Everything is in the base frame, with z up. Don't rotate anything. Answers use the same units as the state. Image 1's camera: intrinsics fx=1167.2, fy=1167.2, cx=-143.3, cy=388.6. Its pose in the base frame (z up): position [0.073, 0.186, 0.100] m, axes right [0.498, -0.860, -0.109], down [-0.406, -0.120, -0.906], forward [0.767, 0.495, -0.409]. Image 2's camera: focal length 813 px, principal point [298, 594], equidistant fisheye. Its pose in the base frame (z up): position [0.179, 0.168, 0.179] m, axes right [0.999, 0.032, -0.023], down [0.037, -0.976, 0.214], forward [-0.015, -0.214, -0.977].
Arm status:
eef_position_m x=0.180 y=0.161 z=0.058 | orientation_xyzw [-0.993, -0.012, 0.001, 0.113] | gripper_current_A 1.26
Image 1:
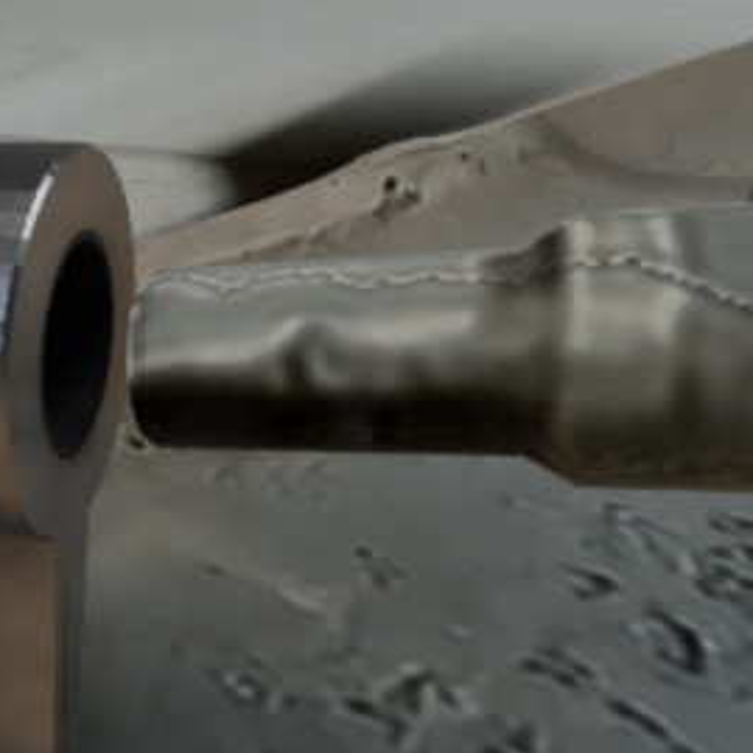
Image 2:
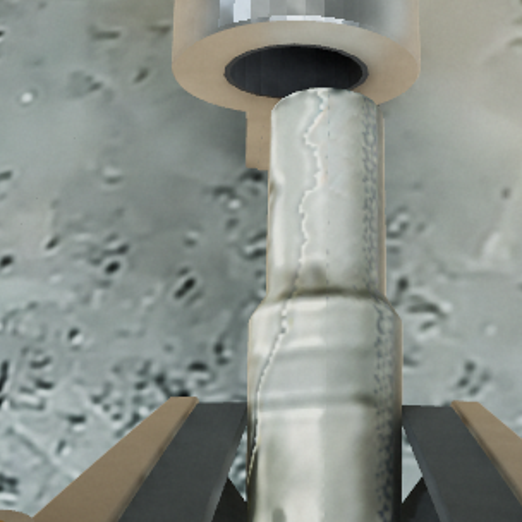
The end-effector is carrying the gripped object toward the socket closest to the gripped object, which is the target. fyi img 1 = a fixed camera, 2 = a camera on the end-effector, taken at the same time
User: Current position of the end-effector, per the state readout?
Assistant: x=0.180 y=0.161 z=0.058
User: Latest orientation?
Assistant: [-0.993, -0.012, 0.001, 0.113]
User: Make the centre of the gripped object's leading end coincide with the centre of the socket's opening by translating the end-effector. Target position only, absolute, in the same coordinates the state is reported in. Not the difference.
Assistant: x=0.175 y=0.167 z=0.061
